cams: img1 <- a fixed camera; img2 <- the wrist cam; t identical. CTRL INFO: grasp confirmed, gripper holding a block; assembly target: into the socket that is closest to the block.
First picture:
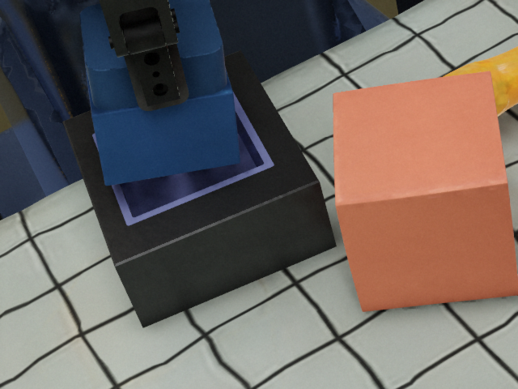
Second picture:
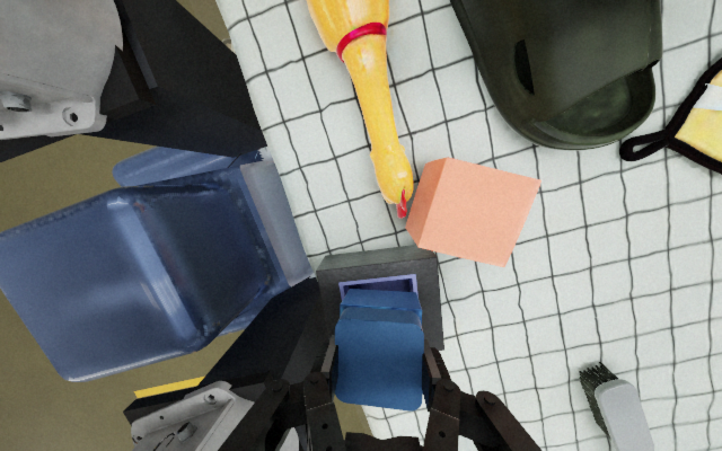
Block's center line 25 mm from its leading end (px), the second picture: (380, 337)
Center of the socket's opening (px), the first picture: (179, 149)
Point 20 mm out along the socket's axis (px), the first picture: (168, 117)
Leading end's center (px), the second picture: (381, 323)
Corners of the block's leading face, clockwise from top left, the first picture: (95, 112), (219, 91), (241, 163), (105, 186)

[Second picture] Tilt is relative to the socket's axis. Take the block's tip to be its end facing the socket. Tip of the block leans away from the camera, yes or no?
Yes

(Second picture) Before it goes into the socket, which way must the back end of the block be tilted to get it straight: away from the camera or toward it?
The back end must be tilted 10° away from the camera.
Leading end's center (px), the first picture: (165, 136)

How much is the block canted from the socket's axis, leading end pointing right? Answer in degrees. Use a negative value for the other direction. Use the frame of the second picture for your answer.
4

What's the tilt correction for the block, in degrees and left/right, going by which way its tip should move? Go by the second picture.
4° left

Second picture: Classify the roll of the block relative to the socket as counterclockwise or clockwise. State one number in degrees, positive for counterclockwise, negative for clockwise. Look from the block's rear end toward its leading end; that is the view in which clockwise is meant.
-8
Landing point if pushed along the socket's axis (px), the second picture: (381, 316)

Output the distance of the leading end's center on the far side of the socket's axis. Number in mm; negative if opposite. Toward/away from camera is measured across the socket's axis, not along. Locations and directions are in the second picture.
4

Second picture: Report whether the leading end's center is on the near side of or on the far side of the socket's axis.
Far side
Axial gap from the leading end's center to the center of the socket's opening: 10 mm
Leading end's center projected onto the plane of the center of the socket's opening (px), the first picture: (171, 151)
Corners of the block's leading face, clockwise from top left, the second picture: (349, 288), (416, 292), (415, 359), (348, 352)
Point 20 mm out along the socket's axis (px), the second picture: (382, 326)
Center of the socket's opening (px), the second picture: (381, 313)
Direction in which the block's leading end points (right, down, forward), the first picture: [0.07, 0.79, 0.61]
